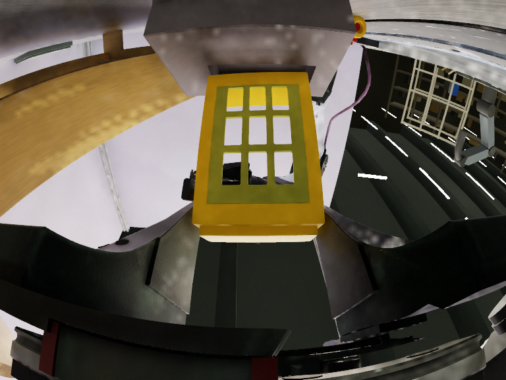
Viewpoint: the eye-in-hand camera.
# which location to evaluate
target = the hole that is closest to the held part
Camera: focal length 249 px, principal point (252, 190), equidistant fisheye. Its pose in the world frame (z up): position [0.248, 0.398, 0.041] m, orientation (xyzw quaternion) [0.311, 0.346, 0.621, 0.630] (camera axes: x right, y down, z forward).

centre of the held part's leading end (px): (258, 89)
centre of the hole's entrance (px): (261, 78)
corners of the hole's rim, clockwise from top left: (206, 65), (316, 66), (306, 92), (217, 91)
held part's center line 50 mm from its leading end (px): (258, 153)
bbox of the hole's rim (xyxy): [206, 65, 316, 92]
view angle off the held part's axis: 49°
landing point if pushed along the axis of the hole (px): (258, 81)
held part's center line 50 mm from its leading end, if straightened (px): (257, 160)
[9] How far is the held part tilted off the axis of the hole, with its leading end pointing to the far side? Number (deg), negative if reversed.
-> +15
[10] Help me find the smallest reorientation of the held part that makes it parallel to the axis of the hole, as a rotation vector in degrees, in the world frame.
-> [0, 15, 0]
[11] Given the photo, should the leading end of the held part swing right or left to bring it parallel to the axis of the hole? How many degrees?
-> right, 1°
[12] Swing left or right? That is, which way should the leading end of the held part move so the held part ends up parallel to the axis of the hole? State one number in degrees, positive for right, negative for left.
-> +1
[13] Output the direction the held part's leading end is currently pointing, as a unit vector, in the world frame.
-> [0.80, -0.01, -0.60]
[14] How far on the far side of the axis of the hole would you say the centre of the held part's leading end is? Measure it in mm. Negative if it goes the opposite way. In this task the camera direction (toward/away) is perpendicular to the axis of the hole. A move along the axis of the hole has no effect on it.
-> +4
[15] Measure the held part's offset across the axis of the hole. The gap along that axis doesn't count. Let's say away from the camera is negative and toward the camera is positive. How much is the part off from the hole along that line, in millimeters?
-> -4 mm
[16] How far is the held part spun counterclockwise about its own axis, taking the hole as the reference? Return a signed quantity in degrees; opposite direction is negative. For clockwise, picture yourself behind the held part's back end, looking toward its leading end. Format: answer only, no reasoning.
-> +2
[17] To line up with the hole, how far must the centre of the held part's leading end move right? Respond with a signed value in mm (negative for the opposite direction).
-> +2
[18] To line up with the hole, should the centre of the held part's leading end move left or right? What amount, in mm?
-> right, 2 mm
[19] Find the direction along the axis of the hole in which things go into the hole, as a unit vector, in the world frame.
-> [0.61, -0.01, -0.79]
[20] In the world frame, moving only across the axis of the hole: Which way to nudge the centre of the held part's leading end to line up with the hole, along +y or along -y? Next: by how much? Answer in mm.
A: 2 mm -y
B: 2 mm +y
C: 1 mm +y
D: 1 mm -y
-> B
